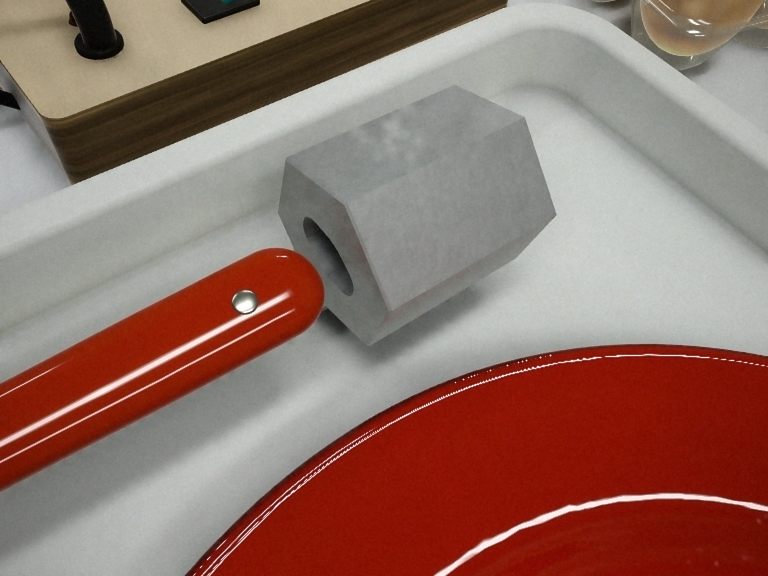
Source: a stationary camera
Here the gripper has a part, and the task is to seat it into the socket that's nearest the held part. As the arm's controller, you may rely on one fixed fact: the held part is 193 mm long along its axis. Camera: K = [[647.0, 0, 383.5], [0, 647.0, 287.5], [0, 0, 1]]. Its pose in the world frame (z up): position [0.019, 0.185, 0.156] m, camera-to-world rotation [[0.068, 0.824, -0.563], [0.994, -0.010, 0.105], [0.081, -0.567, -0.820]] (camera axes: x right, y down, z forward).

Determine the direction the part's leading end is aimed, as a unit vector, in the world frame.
[-0.54, 0.84, -0.01]
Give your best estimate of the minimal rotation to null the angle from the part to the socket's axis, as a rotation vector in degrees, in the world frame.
[1, 0, 0]
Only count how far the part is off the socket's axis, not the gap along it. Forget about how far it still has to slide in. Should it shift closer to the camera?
No
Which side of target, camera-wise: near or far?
Near.
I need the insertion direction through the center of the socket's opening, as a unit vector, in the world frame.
[-0.54, 0.84, 0.00]
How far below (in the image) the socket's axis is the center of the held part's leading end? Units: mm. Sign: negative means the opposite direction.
+1.9
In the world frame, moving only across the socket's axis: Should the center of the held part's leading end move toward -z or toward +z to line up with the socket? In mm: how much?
-z, 7.5 mm
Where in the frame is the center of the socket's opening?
(327, 256)
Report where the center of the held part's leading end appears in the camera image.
(317, 272)
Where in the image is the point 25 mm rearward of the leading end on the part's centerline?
(204, 330)
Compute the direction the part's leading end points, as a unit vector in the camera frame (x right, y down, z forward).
[0.80, -0.44, 0.40]
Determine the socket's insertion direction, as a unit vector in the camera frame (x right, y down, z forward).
[0.80, -0.45, 0.39]
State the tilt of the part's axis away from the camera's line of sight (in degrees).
71°
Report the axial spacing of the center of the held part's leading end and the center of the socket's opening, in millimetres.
7.3 mm
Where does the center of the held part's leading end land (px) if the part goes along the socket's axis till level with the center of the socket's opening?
(346, 257)
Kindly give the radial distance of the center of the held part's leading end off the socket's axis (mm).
10.2 mm
